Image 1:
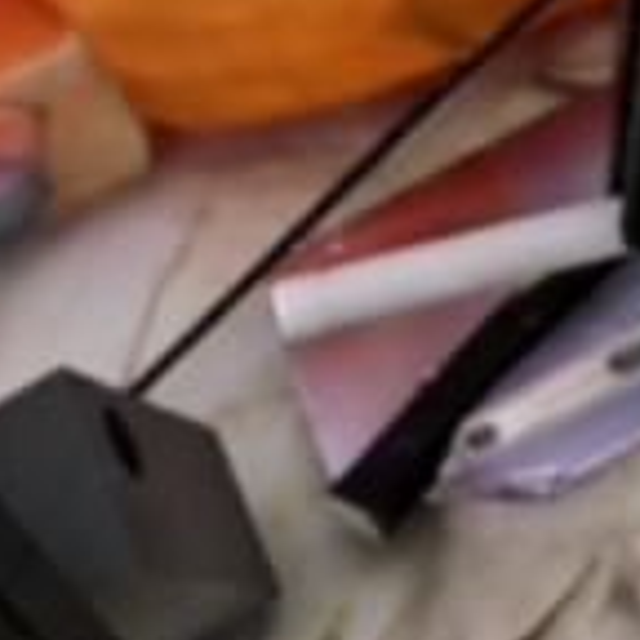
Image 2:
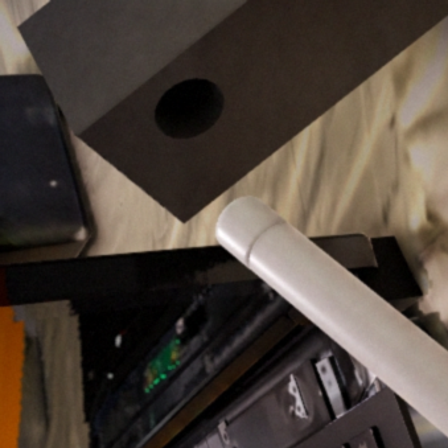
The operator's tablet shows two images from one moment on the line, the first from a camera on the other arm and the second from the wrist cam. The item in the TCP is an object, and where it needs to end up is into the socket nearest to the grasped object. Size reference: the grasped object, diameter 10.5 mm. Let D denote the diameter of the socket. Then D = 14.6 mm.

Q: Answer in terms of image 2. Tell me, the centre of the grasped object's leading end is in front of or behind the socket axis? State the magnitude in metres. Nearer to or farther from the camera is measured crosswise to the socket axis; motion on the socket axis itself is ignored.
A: 0.006 m in front

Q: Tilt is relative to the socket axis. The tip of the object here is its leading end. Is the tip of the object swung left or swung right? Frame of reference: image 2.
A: It's swung left.

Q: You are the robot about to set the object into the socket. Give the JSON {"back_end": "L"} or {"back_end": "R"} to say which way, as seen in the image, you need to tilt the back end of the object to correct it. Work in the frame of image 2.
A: {"back_end": "L"}

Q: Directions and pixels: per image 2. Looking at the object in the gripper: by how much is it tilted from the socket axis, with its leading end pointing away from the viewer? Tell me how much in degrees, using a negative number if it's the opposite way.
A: -7
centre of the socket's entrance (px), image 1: (123, 443)
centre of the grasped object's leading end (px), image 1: (275, 314)
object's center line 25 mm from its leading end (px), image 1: (409, 278)
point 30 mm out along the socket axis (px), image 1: (265, 364)
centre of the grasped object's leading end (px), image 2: (234, 216)
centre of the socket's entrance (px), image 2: (190, 109)
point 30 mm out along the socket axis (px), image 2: (251, 203)
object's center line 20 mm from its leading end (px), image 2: (311, 281)
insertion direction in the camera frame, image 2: [-0.51, -0.67, 0.54]
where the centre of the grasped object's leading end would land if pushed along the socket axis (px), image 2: (160, 100)
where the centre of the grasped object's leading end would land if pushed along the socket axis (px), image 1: (105, 408)

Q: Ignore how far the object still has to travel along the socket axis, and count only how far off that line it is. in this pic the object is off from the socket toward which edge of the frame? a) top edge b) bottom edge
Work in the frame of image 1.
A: a

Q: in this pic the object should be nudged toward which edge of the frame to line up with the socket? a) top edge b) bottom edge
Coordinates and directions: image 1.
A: b
